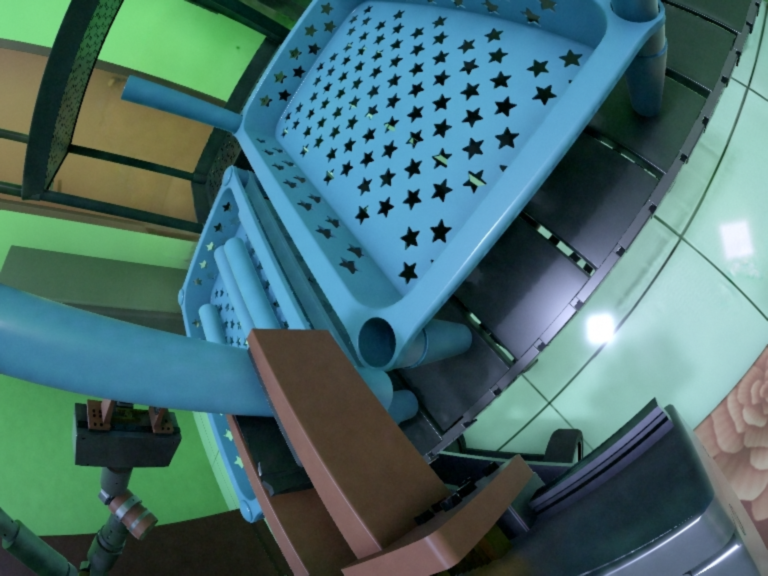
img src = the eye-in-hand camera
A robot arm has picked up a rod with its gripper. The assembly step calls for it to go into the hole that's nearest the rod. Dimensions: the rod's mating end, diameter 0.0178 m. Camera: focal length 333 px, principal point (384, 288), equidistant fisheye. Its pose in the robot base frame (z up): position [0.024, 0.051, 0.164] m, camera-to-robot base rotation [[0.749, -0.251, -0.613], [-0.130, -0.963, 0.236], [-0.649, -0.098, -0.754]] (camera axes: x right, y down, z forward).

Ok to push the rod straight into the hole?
No. Tilt the rod's back end 10° down in the image and 7° towards the camera, pivoting on its leading end. Move the rod 19.1 mm up in the image and 1.7 mm away from the camera. Then push it straight in.
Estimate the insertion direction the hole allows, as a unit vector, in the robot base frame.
[0.00, 0.00, -1.00]
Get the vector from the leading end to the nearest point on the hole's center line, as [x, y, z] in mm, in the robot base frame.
[-1.5, 19.1, 0.0]
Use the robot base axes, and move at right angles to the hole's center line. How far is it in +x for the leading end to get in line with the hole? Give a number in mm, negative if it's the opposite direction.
-1.5
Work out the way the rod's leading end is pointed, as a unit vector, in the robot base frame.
[0.11, -0.17, -0.98]
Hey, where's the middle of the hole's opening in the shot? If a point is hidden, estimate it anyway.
(375, 342)
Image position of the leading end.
(378, 392)
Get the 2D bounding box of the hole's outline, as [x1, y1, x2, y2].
[357, 317, 395, 367]
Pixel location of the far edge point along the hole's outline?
(357, 345)
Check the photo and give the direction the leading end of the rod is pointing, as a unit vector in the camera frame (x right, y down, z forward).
[0.74, 0.23, 0.63]
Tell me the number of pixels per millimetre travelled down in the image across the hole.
2.6
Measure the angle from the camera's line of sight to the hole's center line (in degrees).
42
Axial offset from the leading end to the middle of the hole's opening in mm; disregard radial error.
3.7 mm
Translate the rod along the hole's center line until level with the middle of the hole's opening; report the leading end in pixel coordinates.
(385, 391)
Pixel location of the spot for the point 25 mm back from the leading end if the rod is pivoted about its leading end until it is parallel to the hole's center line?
(325, 402)
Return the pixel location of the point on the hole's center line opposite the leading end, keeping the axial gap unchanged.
(368, 342)
